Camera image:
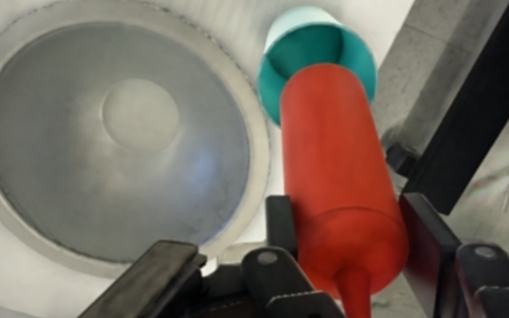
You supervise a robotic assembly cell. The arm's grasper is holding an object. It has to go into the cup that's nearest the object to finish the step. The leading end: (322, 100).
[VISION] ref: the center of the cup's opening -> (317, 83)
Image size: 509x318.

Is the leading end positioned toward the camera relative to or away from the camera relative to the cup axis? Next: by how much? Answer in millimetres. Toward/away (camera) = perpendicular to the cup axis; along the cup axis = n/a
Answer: Away, 6.1 mm
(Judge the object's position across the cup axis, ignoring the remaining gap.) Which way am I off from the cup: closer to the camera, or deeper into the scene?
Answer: Deeper into the scene.
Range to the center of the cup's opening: 23.1 cm
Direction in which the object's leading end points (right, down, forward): [-0.02, -0.63, 0.77]
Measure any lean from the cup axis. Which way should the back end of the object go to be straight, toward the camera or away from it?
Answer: Toward the camera, by 11.7°.
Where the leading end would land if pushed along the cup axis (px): (321, 98)
